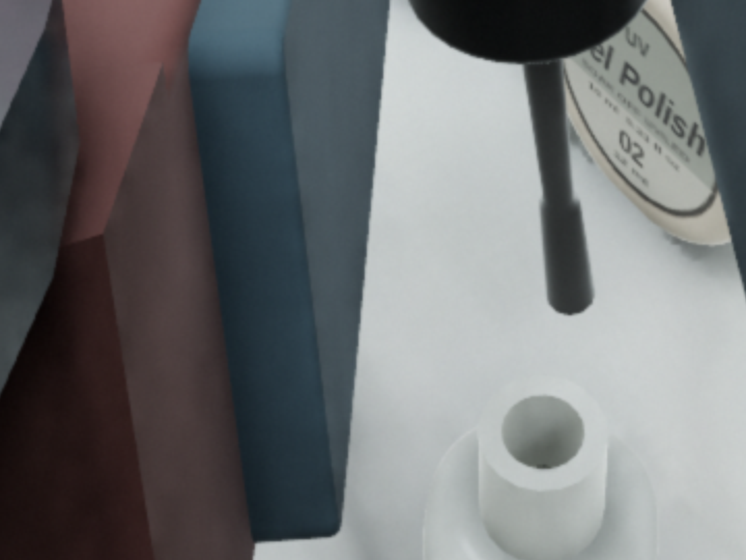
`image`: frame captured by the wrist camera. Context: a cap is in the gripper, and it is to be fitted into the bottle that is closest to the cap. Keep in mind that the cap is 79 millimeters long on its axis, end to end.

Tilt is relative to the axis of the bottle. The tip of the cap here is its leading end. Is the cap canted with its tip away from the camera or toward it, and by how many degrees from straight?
Tip away from the camera, 4.7°
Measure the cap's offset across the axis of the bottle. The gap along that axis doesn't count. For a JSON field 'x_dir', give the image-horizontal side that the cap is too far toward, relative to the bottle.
right
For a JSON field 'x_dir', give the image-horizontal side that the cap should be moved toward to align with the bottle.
left
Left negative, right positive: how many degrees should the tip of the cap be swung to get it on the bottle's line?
-5.1°
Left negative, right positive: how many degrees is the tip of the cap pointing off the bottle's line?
5.1°
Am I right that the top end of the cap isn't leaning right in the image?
Yes
